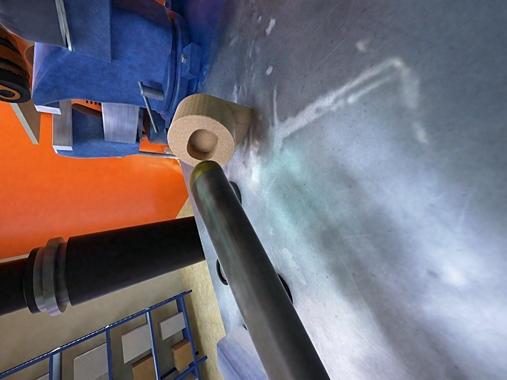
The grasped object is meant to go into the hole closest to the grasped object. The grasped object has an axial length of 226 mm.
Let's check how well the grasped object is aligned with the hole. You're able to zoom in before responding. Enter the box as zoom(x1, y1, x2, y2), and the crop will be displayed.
zoom(80, 80, 380, 380)
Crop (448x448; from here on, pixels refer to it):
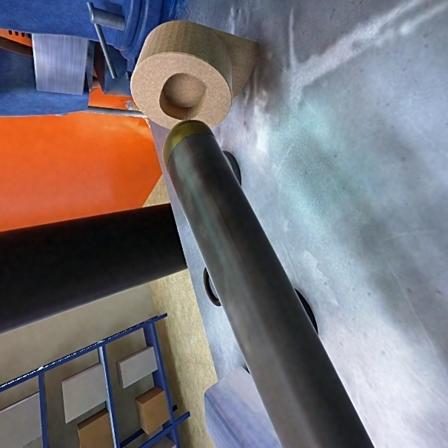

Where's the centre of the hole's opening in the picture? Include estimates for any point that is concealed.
[183, 98]

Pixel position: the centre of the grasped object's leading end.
[183, 139]

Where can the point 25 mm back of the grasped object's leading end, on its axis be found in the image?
[202, 179]

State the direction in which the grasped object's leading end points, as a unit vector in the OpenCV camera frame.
[-0.46, -0.75, 0.47]

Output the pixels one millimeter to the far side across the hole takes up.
1.5

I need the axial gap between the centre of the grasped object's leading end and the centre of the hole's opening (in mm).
28.1

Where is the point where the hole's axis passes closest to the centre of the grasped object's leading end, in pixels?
[177, 136]

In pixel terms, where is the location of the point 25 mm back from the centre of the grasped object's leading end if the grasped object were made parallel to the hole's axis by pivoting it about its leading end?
[178, 182]

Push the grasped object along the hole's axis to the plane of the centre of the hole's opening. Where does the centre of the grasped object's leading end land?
[188, 102]

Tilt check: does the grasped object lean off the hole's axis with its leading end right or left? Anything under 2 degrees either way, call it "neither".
left

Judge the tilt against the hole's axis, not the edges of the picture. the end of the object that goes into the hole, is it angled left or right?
left

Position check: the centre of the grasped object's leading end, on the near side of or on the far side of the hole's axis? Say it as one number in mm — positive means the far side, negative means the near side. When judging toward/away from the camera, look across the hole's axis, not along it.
+1.5

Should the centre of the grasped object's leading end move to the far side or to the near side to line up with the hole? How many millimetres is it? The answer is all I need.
1.5 mm to the near side

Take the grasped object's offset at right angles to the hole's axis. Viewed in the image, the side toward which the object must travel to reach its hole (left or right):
Left

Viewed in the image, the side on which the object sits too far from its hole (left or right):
Right

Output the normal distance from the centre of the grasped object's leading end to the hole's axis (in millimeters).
3.5
